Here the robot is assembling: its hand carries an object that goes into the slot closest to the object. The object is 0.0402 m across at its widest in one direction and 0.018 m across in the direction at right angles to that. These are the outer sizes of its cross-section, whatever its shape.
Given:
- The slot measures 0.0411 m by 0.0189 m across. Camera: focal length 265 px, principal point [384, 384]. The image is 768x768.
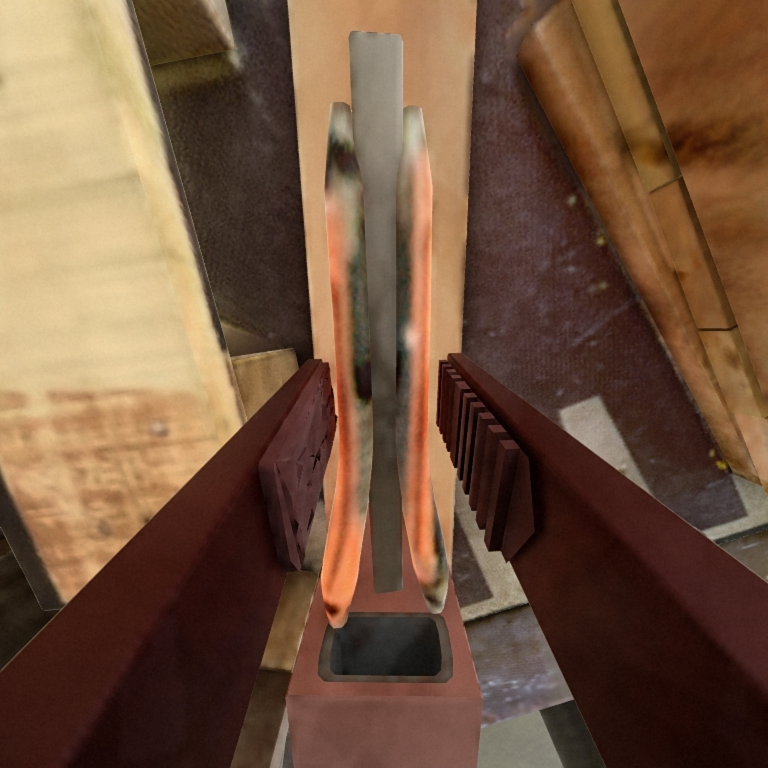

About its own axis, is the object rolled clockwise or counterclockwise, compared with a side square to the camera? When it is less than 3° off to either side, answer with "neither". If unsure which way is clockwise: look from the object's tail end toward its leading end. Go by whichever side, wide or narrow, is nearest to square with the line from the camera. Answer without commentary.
Counterclockwise

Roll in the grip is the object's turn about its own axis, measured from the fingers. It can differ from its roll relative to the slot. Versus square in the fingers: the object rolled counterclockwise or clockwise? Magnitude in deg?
5° counterclockwise

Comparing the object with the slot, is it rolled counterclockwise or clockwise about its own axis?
Counterclockwise

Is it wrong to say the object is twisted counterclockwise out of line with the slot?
No

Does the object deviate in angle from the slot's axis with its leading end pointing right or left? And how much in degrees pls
0°

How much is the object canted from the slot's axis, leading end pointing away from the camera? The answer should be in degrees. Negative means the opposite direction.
+5

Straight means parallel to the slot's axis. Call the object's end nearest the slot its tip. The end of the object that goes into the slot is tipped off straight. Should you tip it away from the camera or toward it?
toward

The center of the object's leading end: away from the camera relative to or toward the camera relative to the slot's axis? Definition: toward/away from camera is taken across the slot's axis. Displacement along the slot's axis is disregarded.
Toward
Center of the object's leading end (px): [386, 590]
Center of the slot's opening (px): [386, 643]
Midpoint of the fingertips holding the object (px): [386, 393]
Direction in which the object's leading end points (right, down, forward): [0.02, 0.96, 0.29]
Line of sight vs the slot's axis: 33°
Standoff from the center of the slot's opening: 29 mm
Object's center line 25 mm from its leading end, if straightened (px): [385, 527]
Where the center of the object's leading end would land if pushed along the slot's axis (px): [386, 656]
